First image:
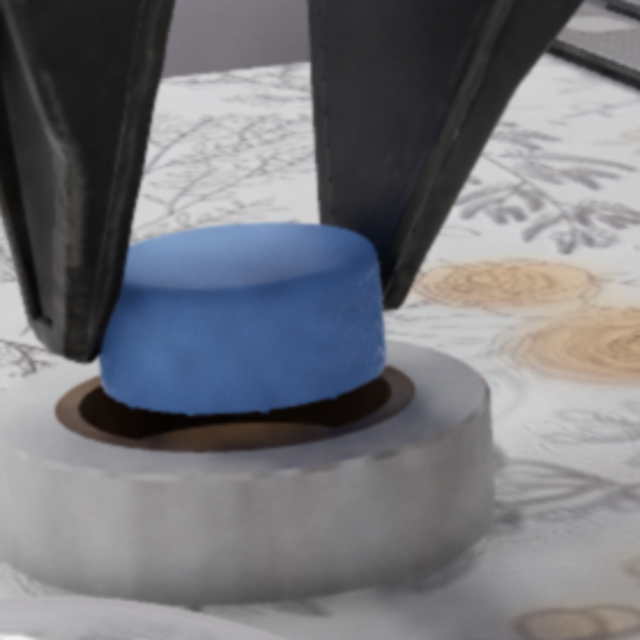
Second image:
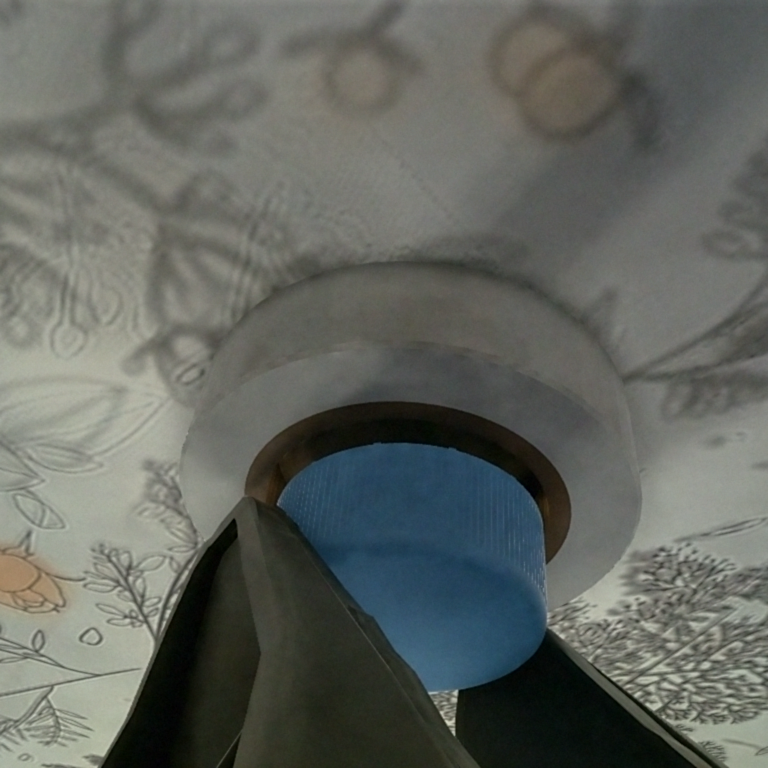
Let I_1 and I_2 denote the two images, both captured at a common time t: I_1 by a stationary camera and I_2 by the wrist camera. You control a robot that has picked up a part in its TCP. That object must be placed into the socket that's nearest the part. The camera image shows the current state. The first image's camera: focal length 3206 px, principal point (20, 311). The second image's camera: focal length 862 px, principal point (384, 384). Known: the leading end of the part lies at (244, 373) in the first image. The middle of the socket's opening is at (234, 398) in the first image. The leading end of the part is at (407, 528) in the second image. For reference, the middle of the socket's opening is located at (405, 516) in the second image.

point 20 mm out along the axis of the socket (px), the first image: (223, 227)
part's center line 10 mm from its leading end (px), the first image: (236, 288)
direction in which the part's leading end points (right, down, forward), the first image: [0.10, 0.96, 0.25]
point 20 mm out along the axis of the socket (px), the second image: (393, 661)
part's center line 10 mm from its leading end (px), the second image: (403, 600)
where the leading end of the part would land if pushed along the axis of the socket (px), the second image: (409, 506)
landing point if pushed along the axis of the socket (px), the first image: (245, 401)
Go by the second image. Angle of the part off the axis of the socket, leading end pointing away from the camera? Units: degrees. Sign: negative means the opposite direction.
-1
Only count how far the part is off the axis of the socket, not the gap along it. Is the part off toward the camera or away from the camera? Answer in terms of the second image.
toward the camera
